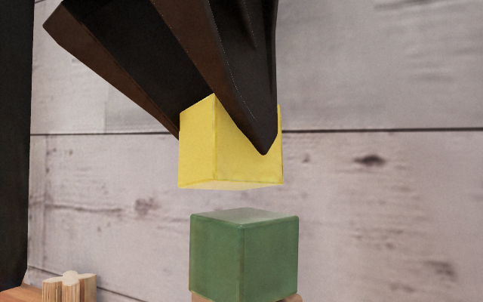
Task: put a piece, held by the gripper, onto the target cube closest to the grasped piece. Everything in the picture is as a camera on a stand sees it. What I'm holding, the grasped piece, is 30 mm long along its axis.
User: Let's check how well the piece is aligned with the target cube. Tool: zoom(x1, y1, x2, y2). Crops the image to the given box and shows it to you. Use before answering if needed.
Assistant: zoom(120, 32, 390, 302)
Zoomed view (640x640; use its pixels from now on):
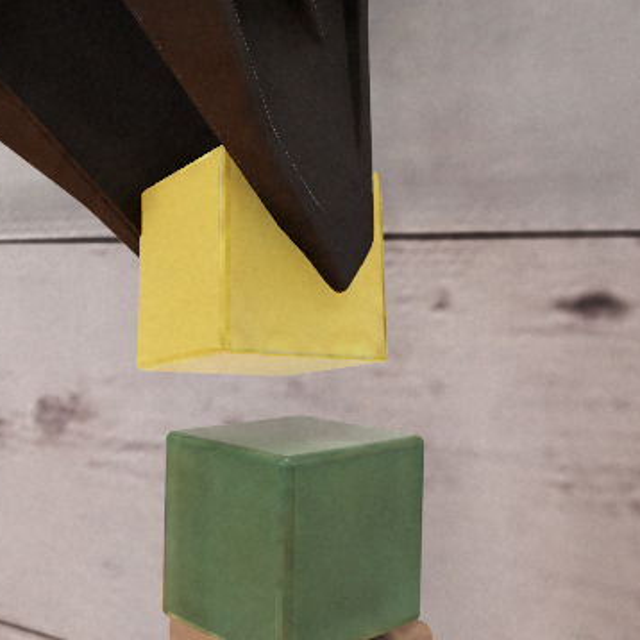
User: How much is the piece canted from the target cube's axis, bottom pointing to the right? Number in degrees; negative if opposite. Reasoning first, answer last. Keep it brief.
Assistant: Bottom at (259, 366)
20 mm back along its center line: (258, 240)
If it were straight, that would be at (261, 237)
The difference has a component of 4.1 px to the left
At about 6.37 px/mm, that's 4.1 / 6.37 = 0.6 mm
Its rear end leans asin(0.6 / 20) = 2° that way, so its bottom points to the right
Final answer: 2
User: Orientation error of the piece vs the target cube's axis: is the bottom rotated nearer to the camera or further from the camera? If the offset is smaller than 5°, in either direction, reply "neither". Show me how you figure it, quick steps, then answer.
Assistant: If it were straight, the piece would be seen about 84° from end-on
It's seen about 96° from end-on
Its rear end leans 96 - 84 = 12° further from the camera, so its bottom points nearer to the camera
Final answer: Nearer
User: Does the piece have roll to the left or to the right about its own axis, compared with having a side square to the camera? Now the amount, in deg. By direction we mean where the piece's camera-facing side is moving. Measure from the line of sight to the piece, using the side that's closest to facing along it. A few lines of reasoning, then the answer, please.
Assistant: Across its bottom, its midline runs from (175, 362) to (335, 369)
Square to the camera, that would run from (165, 367) to (353, 365)
So it's rolled about 32° to the right
Final answer: Right, 32°
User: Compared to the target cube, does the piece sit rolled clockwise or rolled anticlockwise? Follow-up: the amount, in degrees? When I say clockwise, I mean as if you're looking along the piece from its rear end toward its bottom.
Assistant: Clockwise, 9°
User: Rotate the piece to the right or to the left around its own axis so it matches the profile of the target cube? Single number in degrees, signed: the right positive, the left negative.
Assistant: 9
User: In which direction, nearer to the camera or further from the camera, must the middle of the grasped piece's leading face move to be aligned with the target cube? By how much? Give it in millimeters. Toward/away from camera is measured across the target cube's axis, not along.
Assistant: Nearer, 1.3 mm
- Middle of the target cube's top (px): (295, 432)
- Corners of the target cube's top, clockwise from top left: (161, 429), (301, 412), (429, 435), (286, 459)
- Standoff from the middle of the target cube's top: 10.0 mm
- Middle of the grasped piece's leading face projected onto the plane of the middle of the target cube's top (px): (258, 430)
